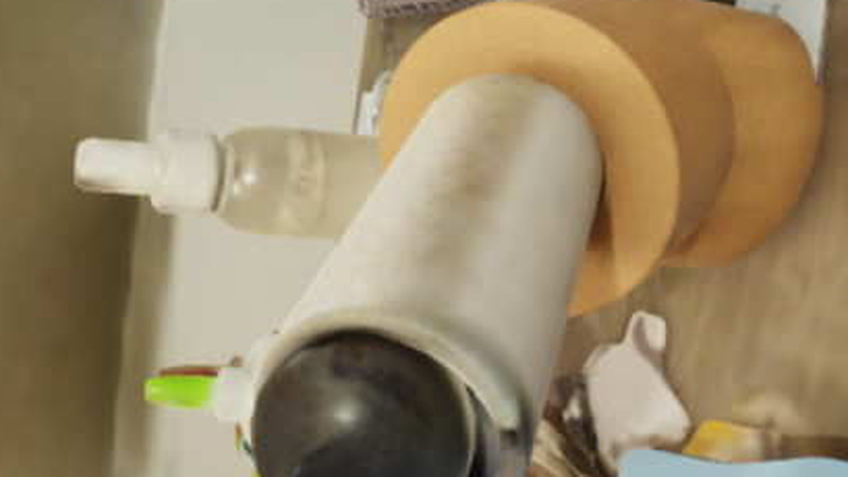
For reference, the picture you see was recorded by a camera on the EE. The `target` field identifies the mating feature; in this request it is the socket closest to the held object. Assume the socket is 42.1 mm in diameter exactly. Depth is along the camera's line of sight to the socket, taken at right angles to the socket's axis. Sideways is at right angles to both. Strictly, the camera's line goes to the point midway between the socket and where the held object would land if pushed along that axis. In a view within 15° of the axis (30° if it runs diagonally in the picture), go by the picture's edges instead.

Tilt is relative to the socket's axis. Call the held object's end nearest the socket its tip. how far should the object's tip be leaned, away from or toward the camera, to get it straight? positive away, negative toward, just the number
-9°
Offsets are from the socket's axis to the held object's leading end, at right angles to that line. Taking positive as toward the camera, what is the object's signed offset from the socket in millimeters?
+3.4 mm
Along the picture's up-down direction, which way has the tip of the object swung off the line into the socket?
Upward
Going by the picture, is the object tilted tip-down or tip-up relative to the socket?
tip-up
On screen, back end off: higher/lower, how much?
Lower, 15°
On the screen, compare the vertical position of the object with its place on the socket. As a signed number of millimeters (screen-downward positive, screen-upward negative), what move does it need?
+1.9 mm
